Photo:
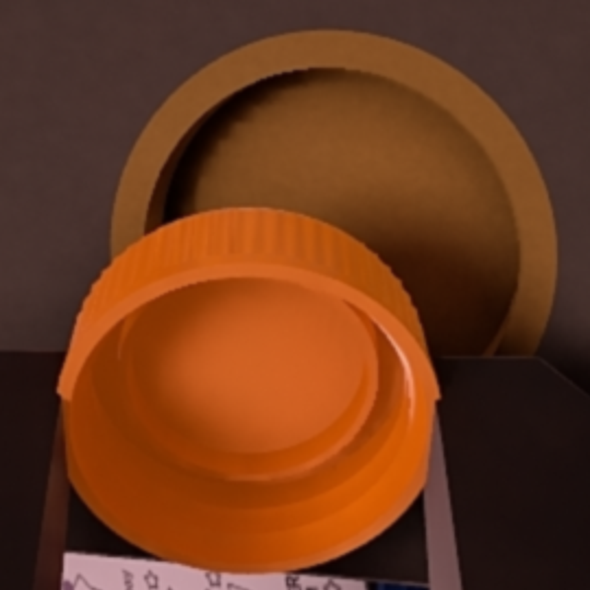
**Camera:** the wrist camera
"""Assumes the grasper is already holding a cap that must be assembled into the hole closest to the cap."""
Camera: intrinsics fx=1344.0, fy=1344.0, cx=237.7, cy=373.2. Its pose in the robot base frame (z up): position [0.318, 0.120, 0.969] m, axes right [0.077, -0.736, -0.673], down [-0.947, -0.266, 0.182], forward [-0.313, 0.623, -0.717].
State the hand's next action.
Tilt the cap's rear end 12 degrees to the left and 17 degrees toward the top of the picture, pivoting on its leading end. Move the cap 0.45 cm to the right and 0.52 cm toward the top of the picture. Then push it straight in.
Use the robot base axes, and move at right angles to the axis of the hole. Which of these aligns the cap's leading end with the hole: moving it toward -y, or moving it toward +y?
-y
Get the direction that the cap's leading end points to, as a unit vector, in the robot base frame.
[0.28, 0.66, -0.70]
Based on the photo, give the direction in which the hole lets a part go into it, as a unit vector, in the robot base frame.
[0.00, 0.50, -0.87]
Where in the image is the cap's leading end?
[248, 353]
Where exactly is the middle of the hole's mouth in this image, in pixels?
[325, 262]
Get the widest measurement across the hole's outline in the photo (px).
380 px
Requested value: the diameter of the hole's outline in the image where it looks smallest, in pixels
367 px
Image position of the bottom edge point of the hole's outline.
[322, 440]
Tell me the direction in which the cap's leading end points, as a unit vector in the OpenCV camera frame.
[0.01, -0.57, 0.82]
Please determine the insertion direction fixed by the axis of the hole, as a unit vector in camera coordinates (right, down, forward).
[0.22, -0.29, 0.93]
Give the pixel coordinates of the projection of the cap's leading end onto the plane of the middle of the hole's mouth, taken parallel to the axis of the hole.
[279, 312]
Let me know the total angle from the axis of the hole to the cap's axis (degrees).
21 degrees
